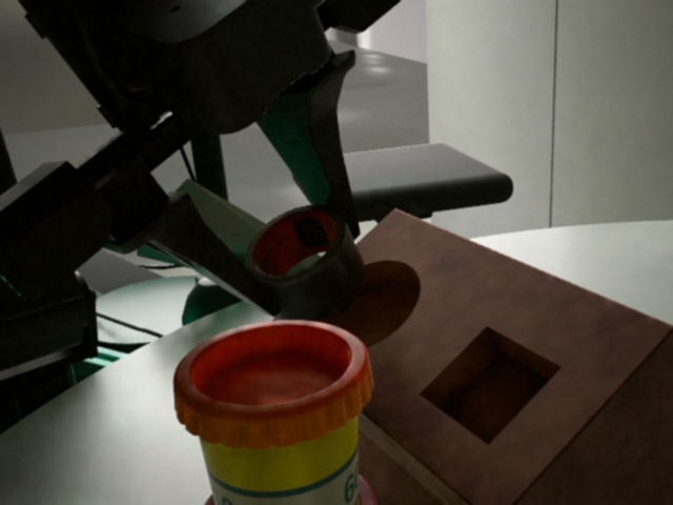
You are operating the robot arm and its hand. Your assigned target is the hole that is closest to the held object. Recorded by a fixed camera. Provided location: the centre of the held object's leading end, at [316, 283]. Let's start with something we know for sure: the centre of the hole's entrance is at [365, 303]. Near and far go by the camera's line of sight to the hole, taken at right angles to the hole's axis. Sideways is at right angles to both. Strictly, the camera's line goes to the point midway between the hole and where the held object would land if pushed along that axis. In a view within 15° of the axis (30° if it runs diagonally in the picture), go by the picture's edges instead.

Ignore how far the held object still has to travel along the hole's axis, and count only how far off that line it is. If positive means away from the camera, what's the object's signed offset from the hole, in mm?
+14.7 mm
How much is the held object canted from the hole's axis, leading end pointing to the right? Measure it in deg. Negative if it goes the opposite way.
-5
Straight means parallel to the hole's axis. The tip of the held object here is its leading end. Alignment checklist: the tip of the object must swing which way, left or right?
right
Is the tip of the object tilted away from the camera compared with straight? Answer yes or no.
yes
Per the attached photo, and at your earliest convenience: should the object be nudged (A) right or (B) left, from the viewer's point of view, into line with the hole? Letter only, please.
A
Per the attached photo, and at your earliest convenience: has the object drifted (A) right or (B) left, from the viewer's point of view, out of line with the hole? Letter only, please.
B
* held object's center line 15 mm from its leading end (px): [302, 259]
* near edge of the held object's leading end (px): [335, 314]
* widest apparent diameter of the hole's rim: 119 px
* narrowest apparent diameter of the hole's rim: 74 px
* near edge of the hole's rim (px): [389, 336]
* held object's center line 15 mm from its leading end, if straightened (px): [299, 259]
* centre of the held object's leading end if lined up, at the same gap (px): [351, 282]
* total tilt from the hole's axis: 7°
